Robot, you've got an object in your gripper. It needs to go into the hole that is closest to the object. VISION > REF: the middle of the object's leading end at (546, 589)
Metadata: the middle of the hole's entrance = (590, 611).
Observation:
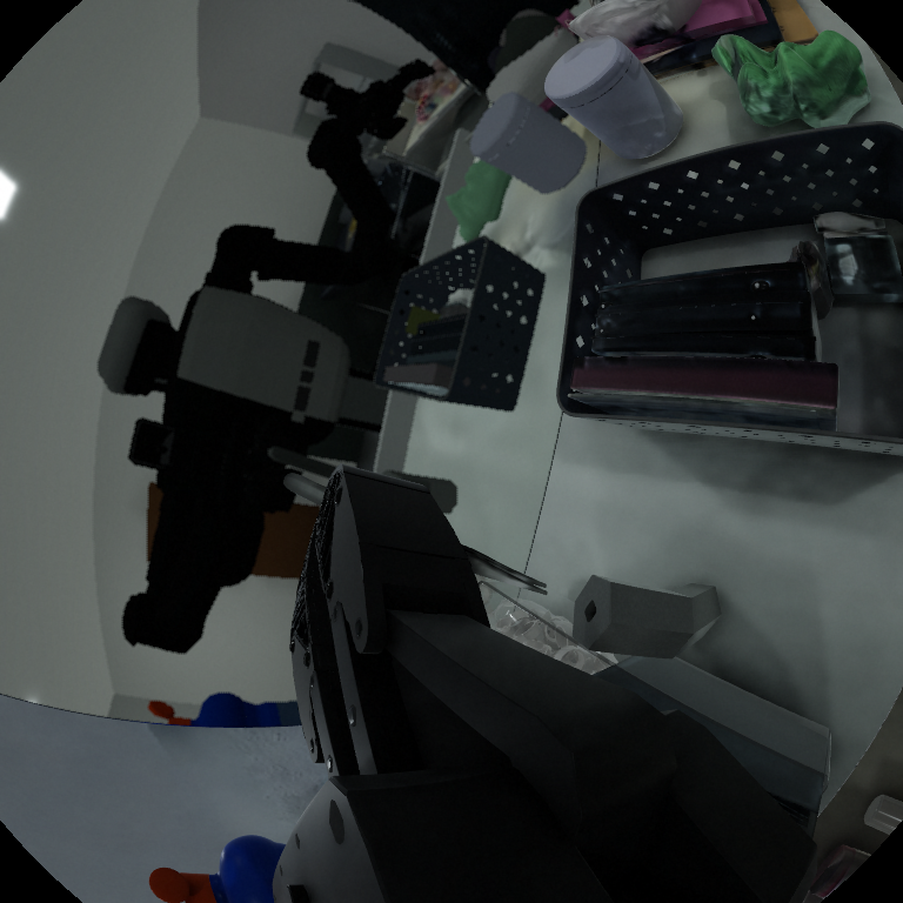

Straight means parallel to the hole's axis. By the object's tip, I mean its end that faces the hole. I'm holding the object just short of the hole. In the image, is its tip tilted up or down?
Down
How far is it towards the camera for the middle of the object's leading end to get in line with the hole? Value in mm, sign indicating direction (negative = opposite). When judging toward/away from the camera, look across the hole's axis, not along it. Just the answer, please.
8.6
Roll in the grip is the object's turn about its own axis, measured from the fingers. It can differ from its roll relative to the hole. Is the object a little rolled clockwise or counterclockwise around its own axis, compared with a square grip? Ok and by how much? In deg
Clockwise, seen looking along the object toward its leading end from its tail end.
Can't tell exactly from this view: somewhere between 23° clockwise and 14° counterclockwise. A closer look or another angle would help.
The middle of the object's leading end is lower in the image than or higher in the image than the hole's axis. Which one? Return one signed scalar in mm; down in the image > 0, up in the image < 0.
-5.4
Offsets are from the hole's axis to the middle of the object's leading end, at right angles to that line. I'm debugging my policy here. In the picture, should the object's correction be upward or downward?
Downward
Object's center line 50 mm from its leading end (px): (439, 548)
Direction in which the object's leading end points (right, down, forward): [0.91, 0.40, 0.05]
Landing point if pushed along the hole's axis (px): (584, 597)
